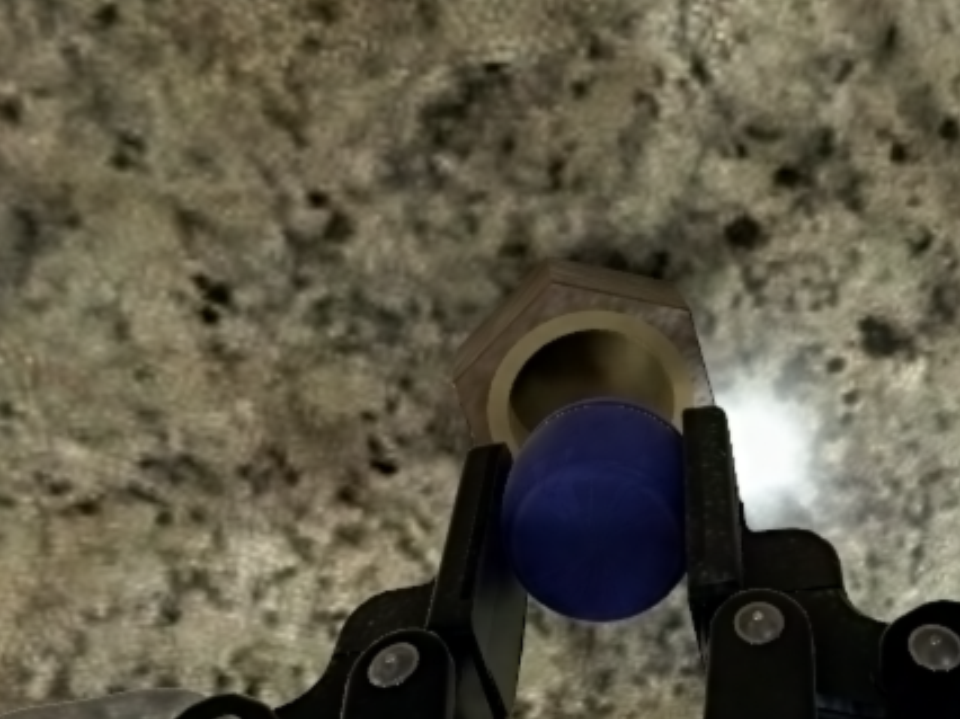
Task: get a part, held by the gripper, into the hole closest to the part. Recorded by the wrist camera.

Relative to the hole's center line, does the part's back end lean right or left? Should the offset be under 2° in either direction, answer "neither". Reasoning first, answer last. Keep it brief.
Leading end at (608, 476)
20 mm back along its center line: (599, 541)
If it were straight, that would be at (623, 543)
The difference has a component of 23.2 px left
At about 6.85 px/mm, that's 23.2 / 6.85 = 3.4 mm
Its back end leans asin(3.4 / 20) = 10° that way, so its leading end points right
So: left
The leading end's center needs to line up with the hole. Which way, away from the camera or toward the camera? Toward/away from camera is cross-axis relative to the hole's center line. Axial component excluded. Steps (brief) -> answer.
Leading end at (608, 476), hole at (592, 408)
Gap along the axis ≈ 24.0 mm
Pushed straight in, it lands at (594, 416)
Its miss has a component of 7.9 px away from the camera
Scale that way ≈ 4.64 px/mm
Offset = 7.9 / 4.64 = 1.7 mm
So: toward
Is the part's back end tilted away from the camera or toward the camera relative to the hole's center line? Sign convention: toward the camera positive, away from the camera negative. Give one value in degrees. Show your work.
Leading end at (608, 476)
20 mm back along its center line: (599, 541)
If it were straight, that would be at (623, 543)
The difference has a component of 7.4 px toward the camera
At about 5.84 px/mm, that's 7.4 / 5.84 = 1.3 mm
Its back end leans asin(1.3 / 20) = 4° that way, so its leading end points away from the camera
So: 4
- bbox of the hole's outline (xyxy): [507, 329, 674, 483]
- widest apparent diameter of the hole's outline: 169 px
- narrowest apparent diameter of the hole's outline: 152 px
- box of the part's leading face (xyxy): [520, 394, 696, 554]
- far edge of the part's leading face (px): (625, 553)
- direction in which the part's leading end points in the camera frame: [0.00, -0.26, 0.97]
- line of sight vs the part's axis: 28°
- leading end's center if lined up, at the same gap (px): (606, 467)
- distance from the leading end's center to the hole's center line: 1.7 mm
